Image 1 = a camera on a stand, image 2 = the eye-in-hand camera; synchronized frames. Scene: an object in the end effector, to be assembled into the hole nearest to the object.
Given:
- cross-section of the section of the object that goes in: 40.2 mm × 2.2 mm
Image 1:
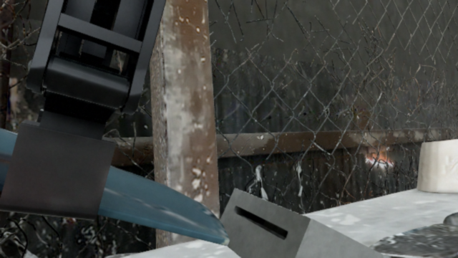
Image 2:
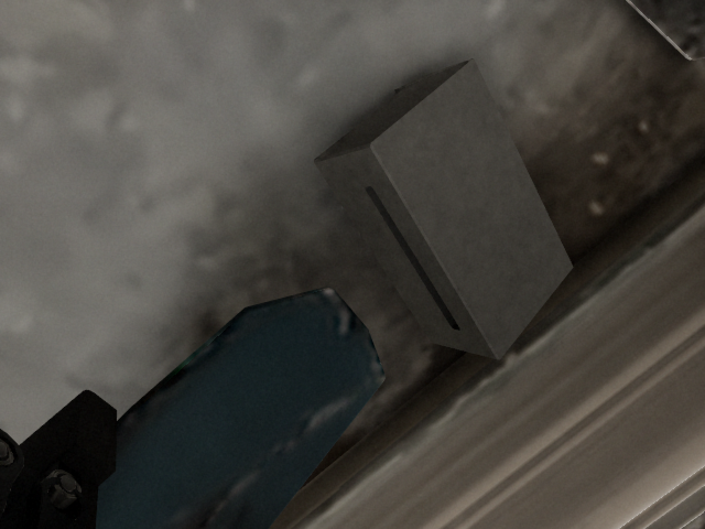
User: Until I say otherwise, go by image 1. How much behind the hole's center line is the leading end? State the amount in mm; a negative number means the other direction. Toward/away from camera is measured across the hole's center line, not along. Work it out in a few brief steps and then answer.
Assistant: Image 1: leading end at (217, 220), hole at (256, 220)
Image 2: leading end at (358, 316), hole at (415, 262)
Let g be the gap along the axis, d the offset away from image 1's camera, and s the offset downward in image 1
s ≈ 6.0 mm
In image 1 it looks 12.5 mm out along the axis: 0.85 g + 0.53 d - 0.01 s = 12.5
In image 2 it looks -0.6 mm across the axis (right is positive): -0.91 d - 0.42 s = -0.6
Solving: g = 16.1 mm, d = -2.1 mm
Answer: -2.1
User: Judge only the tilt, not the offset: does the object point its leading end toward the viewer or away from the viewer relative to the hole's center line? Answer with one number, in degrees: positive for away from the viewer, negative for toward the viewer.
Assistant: 2
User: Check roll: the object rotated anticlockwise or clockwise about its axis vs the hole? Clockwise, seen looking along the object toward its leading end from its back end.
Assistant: clockwise
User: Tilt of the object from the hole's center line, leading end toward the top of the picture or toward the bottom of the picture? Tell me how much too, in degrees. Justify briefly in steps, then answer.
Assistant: Leading end at (217, 220)
50 mm back along its center line: (75, 174)
If it were straight, that would be at (82, 161)
The difference has a component of 14.5 px toward the bottom of the picture
At about 3.49 px/mm, that's 14.5 / 3.49 = 4.2 mm
Its back end leans asin(4.2 / 50) = 5° that way, so its leading end points toward the top of the picture
Answer: up, 5 degrees
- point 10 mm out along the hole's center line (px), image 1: (235, 210)
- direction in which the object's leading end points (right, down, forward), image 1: [0.82, 0.39, 0.41]
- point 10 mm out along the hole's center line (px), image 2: (386, 292)
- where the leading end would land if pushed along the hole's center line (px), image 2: (404, 269)
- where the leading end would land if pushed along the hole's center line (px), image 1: (253, 236)
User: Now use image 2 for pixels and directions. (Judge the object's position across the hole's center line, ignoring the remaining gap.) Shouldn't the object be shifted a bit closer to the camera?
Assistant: Yes
